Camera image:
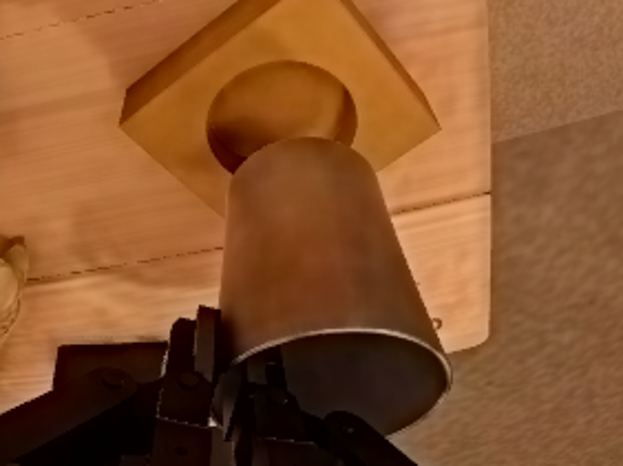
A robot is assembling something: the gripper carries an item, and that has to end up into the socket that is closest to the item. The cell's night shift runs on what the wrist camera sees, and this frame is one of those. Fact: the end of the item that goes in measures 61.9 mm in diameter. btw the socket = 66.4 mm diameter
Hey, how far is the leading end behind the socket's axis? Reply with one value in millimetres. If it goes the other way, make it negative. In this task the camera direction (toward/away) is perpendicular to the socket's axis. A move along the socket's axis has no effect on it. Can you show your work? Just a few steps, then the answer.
Leading end at (302, 194), socket at (282, 127)
Gap along the axis ≈ 36.9 mm
Pushed straight in, it lands at (293, 141)
Its miss has a component of 15.4 px away from the viewer
Scale that way ≈ 1.88 px/mm
Offset = 15.4 / 1.88 = 8.2 mm
Answer: +8.2
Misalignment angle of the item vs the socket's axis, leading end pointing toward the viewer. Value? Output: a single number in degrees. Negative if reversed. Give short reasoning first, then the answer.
Leading end at (302, 194)
50 mm back along its center line: (314, 290)
If it were straight, that would be at (318, 286)
The difference has a component of 3.8 px away from the viewer
At about 1.93 px/mm, that's 3.8 / 1.93 = 2.0 mm
Its back end leans asin(2.0 / 50) = 2° that way, so its leading end points toward the viewer
Answer: +2
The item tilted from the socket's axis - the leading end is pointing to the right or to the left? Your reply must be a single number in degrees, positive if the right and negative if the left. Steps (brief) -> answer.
Leading end at (302, 194)
50 mm back along its center line: (314, 290)
If it were straight, that would be at (318, 286)
The difference has a component of 4.1 px to the left
At about 2.92 px/mm, that's 4.1 / 2.92 = 1.4 mm
Its back end leans asin(1.4 / 50) = 2° that way, so its leading end points to the right
Answer: +2
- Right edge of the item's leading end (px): (376, 183)
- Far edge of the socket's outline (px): (291, 186)
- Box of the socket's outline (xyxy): [205, 60, 356, 187]
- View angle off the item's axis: 42°
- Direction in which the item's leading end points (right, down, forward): [-0.11, -0.58, 0.81]
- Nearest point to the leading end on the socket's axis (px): (289, 180)
